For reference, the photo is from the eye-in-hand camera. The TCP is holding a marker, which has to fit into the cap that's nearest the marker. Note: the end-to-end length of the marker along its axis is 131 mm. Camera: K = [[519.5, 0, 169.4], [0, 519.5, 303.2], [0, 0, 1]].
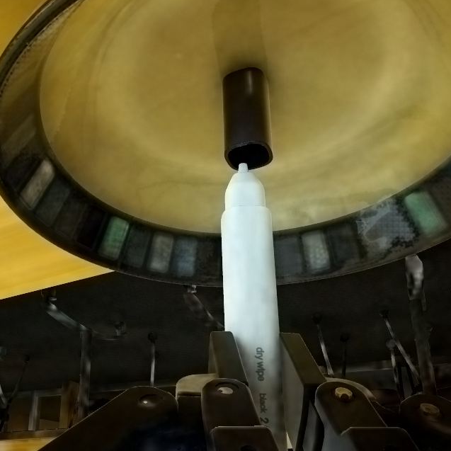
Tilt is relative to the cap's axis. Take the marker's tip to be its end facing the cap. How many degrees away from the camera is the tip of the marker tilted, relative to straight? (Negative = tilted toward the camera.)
4°

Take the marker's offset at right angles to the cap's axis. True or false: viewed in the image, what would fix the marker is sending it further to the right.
True

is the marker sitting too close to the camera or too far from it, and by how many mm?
too far from the camera, 2.0 mm

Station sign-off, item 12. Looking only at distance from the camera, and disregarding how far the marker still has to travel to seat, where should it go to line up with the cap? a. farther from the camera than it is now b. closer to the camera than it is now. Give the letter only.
b
